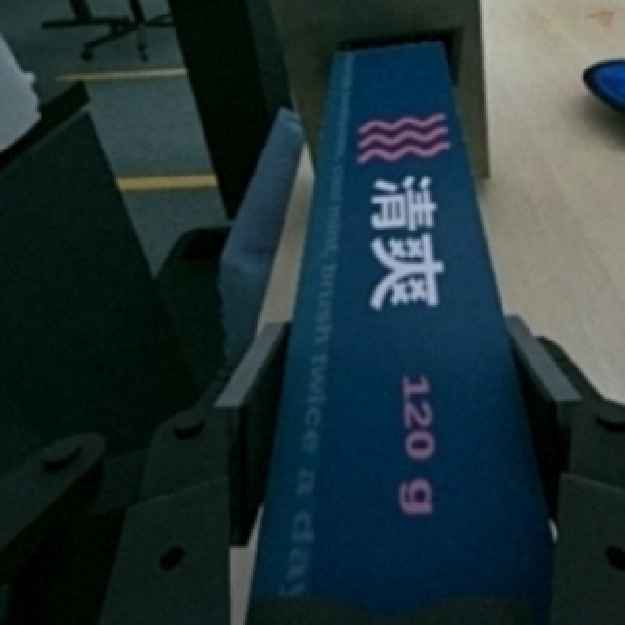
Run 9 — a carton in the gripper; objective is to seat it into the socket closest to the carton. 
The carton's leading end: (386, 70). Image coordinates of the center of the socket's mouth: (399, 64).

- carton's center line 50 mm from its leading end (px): (387, 147)
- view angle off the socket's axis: 27°
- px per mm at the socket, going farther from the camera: 1.8
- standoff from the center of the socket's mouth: 5 mm
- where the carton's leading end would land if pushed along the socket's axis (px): (386, 65)

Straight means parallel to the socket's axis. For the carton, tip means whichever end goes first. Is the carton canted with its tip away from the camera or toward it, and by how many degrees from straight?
Tip toward the camera, 9°

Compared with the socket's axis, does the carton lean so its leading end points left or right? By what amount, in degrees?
0°
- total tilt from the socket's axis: 9°
